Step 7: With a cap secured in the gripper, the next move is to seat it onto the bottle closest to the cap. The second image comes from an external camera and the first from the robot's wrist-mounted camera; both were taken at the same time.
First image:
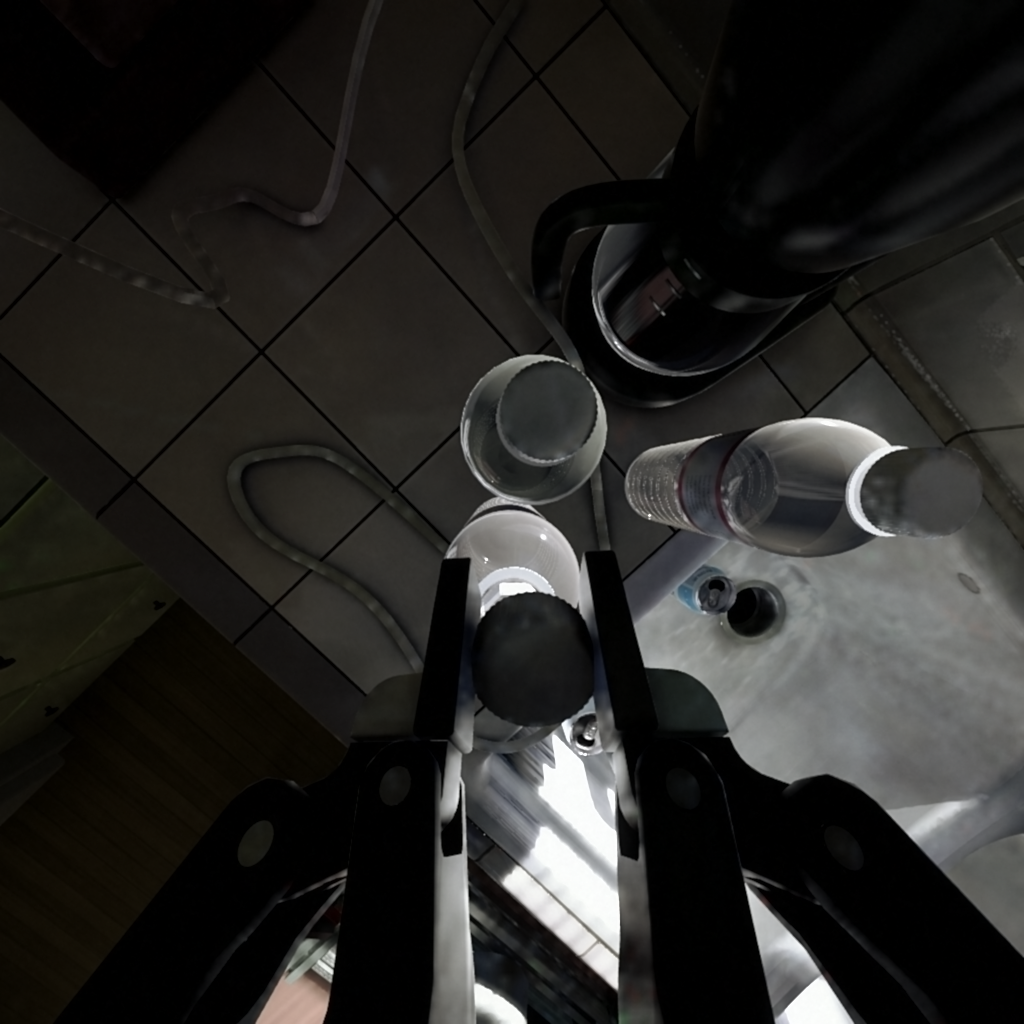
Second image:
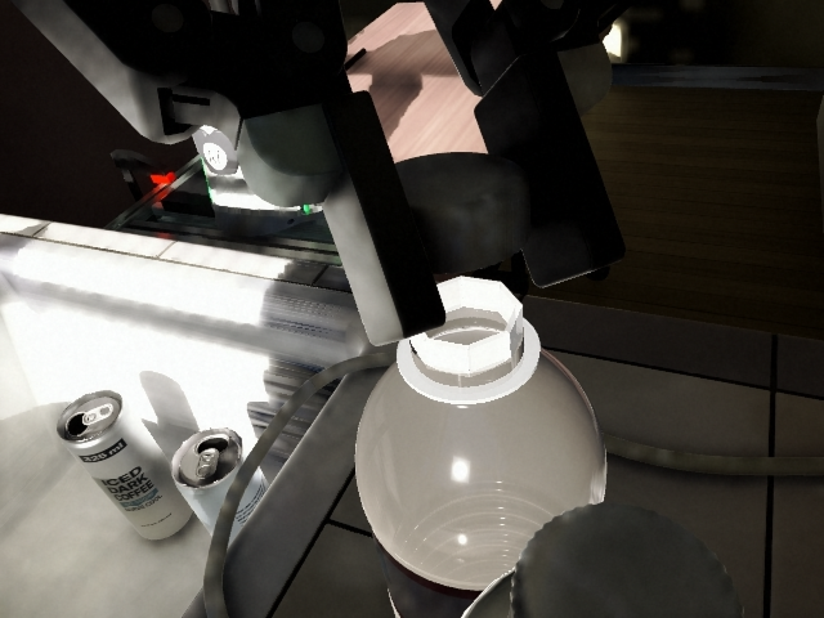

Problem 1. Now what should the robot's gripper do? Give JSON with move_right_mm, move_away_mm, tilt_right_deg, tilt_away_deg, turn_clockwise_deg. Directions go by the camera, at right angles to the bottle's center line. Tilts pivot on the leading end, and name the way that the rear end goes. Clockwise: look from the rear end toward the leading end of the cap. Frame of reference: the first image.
{"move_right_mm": -4.2, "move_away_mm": 4.2, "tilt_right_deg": 5, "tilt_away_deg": -5, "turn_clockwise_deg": 0}
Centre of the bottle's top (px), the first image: (514, 625)
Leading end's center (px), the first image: (532, 645)
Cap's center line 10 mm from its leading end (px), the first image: (533, 671)
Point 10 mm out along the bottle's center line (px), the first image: (516, 640)
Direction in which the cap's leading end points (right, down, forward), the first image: [0.03, -0.20, 0.98]
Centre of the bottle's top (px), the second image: (463, 310)
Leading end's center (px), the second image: (448, 236)
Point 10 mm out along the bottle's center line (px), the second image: (459, 272)
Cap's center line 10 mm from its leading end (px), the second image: (444, 184)
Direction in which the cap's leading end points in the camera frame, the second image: [0.10, 0.85, 0.52]
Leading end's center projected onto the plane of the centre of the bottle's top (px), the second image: (458, 328)
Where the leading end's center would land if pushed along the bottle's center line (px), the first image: (525, 610)

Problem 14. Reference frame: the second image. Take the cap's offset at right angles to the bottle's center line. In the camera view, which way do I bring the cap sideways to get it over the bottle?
To the right
